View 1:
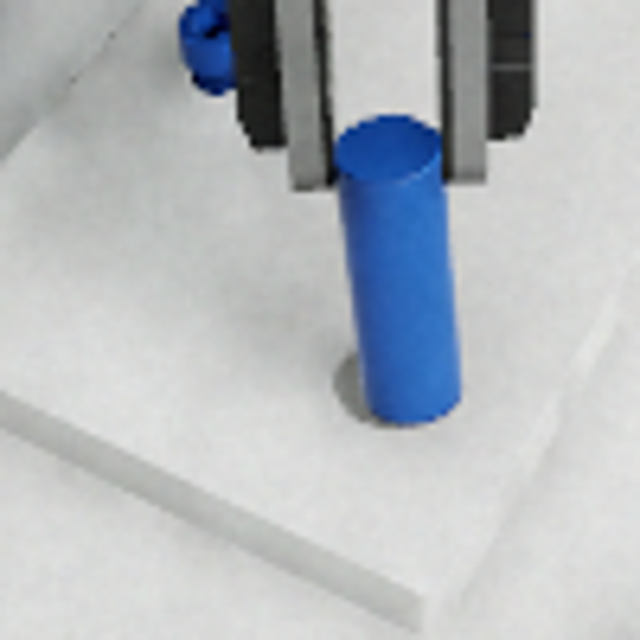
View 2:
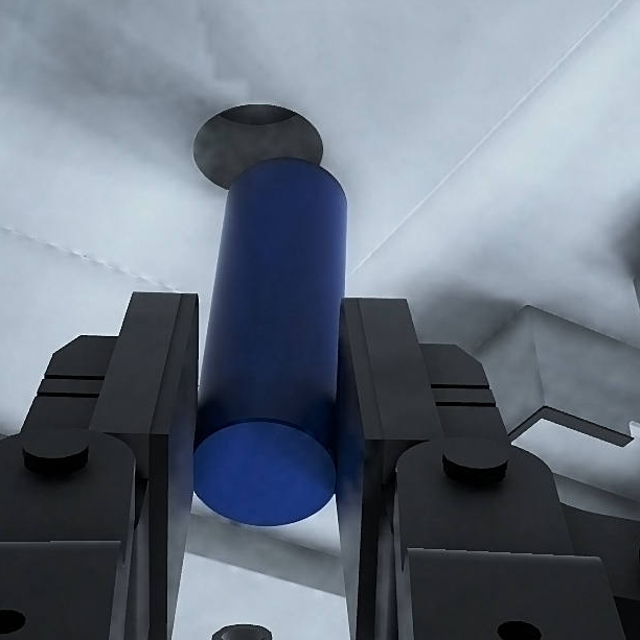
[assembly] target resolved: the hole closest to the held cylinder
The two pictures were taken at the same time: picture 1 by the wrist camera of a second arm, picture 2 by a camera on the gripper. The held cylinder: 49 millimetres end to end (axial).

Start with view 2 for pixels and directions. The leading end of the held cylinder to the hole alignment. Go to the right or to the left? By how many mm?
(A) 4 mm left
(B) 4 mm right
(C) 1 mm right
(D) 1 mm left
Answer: A
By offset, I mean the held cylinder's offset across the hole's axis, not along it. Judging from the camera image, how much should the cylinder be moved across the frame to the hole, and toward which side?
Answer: 4 mm toward the left
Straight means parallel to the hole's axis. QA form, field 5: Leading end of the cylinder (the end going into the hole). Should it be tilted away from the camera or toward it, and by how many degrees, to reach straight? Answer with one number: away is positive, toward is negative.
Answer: -11.9°
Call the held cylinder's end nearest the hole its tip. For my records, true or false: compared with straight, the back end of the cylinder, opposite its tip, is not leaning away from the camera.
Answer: True
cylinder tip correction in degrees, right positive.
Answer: -4.1
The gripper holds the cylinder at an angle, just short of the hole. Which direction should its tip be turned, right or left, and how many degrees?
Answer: Left, 4.1 degrees
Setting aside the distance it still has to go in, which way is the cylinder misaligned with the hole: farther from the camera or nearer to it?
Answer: Farther
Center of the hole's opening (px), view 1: [387, 383]
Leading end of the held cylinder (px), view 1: [413, 392]
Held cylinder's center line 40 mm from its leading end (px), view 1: [391, 196]
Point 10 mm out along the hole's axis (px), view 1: [387, 347]
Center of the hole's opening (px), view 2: [258, 151]
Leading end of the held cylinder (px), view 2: [287, 205]
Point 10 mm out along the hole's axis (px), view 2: [258, 207]
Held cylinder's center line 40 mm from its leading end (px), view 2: [268, 415]
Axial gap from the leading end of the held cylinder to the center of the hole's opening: 5 mm
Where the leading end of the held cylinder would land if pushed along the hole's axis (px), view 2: [286, 178]
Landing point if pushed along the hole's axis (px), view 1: [412, 409]
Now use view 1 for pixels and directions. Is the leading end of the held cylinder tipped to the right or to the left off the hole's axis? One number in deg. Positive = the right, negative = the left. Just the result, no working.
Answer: 5.0
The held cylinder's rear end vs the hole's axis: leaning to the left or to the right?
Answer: Left
